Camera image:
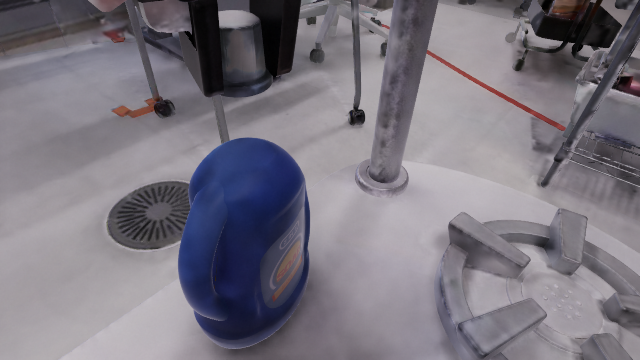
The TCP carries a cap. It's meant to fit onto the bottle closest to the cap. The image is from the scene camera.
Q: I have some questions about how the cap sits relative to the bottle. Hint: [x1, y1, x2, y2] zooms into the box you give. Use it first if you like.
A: [60, 0, 310, 250]
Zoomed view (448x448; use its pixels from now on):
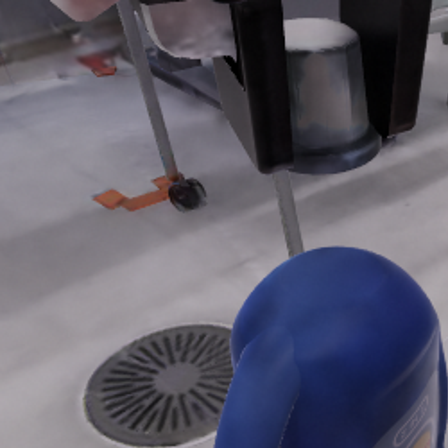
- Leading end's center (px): (321, 146)
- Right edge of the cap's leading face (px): (381, 143)
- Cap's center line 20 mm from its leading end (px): (311, 53)
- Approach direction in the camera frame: [-0.05, 0.76, 0.65]
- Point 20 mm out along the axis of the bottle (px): (321, 195)
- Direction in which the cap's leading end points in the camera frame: [-0.06, 0.74, 0.68]
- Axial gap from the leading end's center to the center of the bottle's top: 22.8 mm
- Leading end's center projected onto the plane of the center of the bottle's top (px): (331, 234)
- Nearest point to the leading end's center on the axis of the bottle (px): (319, 182)

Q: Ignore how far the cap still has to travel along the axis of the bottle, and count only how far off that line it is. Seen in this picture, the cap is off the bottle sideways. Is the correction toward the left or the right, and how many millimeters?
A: Toward the left, 1.2 mm

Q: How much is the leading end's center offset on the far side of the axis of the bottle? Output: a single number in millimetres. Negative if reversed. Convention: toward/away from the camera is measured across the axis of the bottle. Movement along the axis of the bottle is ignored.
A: 16.7

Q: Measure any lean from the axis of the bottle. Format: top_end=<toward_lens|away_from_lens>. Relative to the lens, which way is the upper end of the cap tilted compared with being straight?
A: top_end=toward_lens

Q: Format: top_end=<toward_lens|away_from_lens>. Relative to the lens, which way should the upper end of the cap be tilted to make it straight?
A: top_end=away_from_lens

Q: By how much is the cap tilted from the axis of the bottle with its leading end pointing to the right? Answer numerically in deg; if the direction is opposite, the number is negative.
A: 0
